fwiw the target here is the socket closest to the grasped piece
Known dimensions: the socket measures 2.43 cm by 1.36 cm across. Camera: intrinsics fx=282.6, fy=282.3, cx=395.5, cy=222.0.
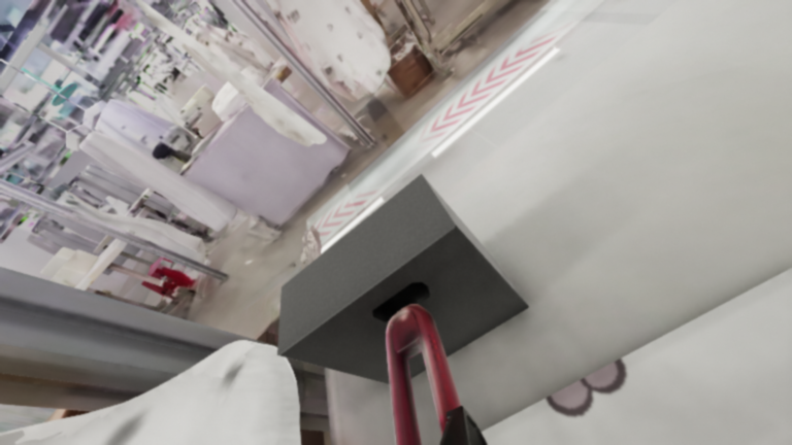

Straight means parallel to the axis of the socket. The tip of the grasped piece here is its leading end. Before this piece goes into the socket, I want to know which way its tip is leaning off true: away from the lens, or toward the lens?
Away from the lens
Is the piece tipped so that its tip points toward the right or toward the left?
Its tip points toward the right.
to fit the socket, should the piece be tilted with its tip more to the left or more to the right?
left
